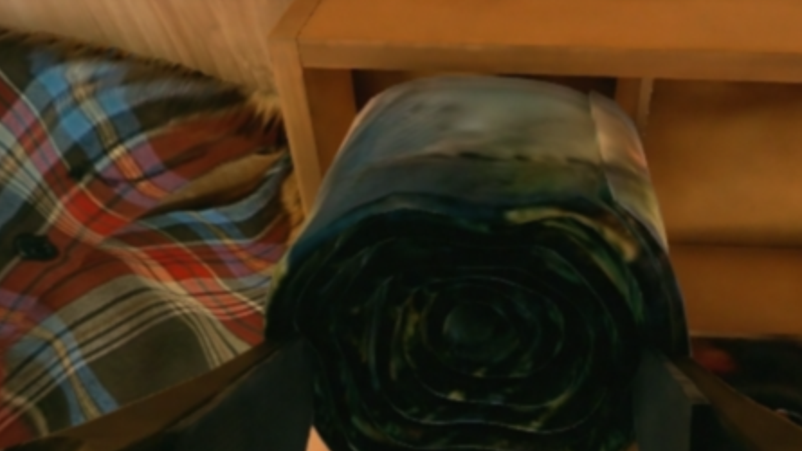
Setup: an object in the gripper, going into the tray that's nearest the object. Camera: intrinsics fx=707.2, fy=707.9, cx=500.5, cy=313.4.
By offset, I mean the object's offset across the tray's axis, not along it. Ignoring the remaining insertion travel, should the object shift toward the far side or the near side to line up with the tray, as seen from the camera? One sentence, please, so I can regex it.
It should shift toward the far side.

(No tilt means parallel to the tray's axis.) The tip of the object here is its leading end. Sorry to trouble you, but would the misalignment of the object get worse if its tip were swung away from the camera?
Yes

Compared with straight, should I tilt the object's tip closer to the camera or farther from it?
Closer to the camera.

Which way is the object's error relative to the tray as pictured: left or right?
Right

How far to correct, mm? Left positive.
5.7 mm

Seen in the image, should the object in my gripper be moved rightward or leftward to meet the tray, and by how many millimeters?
Leftward, 5.7 mm
